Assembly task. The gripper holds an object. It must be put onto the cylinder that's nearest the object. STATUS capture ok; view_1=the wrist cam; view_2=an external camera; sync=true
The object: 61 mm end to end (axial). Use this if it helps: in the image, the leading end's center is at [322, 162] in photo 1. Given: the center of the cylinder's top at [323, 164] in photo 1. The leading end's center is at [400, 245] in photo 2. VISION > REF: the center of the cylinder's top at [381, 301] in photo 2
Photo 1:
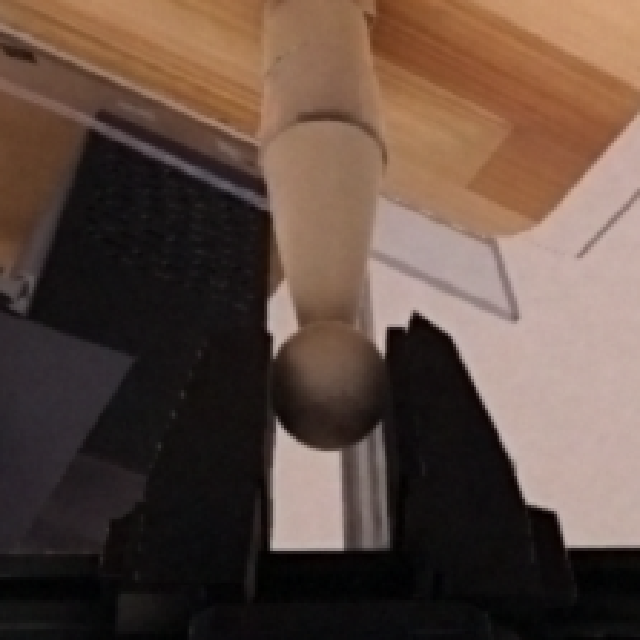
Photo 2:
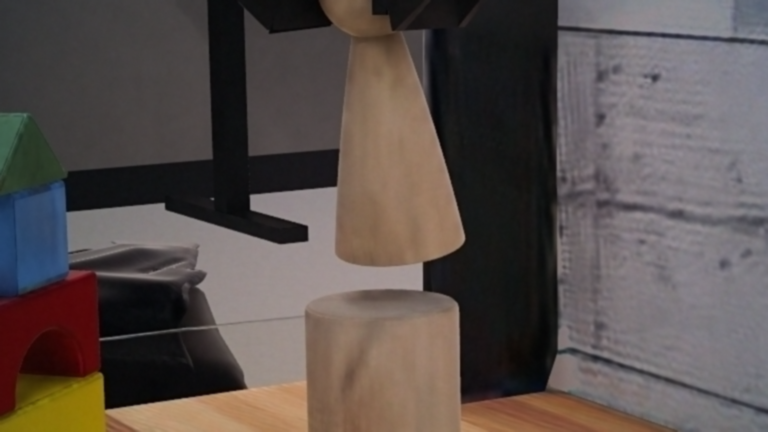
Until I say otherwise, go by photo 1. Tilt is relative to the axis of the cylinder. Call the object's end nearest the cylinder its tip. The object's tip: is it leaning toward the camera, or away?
toward

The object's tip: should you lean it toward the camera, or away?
away

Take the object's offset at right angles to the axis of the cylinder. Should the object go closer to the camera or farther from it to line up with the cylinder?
Farther

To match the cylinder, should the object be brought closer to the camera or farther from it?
Farther
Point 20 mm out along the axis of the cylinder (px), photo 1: [325, 224]
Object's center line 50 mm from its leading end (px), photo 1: [328, 381]
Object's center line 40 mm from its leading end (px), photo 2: [377, 39]
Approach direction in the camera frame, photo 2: [0.02, 0.99, 0.15]
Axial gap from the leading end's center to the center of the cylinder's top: 9.5 mm
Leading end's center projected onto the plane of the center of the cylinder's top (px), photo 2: [401, 294]
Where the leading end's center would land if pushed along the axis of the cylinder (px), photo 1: [322, 136]
